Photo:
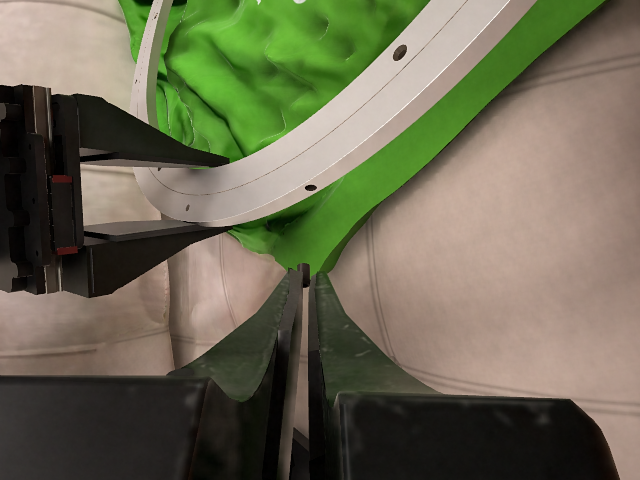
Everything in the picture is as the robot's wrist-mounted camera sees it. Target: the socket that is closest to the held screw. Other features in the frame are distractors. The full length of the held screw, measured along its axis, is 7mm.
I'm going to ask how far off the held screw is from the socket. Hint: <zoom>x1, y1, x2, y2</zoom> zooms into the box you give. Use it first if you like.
<zoom>200, 140, 370, 310</zoom>
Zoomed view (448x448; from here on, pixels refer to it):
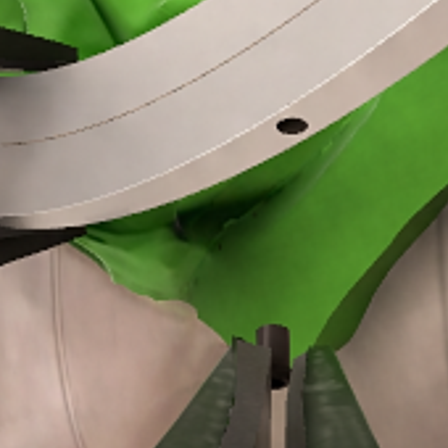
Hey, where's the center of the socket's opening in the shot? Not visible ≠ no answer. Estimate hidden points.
(292, 126)
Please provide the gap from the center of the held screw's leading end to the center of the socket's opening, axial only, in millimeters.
32.8
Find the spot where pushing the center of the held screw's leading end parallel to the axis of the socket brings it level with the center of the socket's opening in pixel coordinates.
(268, 109)
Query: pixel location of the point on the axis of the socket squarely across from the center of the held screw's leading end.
(298, 344)
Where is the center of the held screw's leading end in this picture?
(272, 331)
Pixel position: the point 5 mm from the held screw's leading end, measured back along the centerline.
(273, 368)
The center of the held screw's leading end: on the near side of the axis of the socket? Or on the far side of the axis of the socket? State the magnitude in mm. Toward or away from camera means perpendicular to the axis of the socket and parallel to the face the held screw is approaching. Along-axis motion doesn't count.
4.5 mm to the near side
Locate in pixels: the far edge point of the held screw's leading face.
(273, 338)
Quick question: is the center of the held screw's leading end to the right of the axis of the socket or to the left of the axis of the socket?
left
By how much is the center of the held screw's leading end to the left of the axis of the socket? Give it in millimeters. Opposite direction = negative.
3.2
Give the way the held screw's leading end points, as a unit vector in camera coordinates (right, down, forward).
[-0.03, -0.87, 0.49]
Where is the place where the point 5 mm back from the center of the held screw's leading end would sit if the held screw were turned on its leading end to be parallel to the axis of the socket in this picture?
(273, 369)
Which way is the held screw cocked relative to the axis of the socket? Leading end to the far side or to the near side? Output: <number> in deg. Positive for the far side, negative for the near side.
4
